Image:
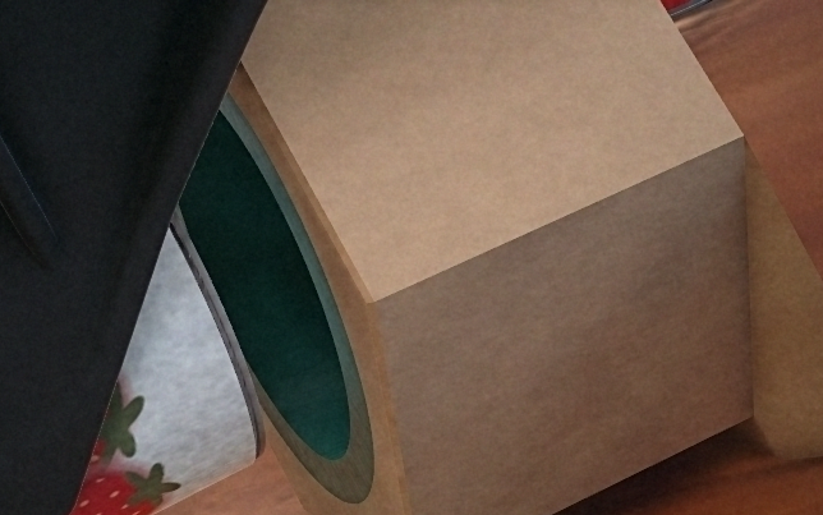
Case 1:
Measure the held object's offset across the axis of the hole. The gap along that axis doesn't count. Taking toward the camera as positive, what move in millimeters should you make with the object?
-2.1 mm
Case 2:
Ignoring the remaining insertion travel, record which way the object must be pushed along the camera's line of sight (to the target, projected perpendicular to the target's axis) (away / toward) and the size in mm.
Away, 2.1 mm
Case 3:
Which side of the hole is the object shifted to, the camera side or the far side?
The camera side, 2.1 mm.
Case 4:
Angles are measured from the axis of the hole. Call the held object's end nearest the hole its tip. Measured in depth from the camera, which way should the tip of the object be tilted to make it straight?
Away from the camera
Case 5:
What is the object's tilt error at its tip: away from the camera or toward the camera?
The tip is off by 2.5° toward the camera.
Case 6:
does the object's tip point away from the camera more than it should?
no
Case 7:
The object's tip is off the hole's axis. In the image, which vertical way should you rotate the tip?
Down
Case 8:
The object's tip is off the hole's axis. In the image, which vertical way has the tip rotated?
Up
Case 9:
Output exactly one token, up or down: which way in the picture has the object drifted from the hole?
up
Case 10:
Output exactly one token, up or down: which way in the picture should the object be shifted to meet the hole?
down
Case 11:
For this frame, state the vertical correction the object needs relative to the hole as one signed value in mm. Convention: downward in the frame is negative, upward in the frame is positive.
-2.2 mm
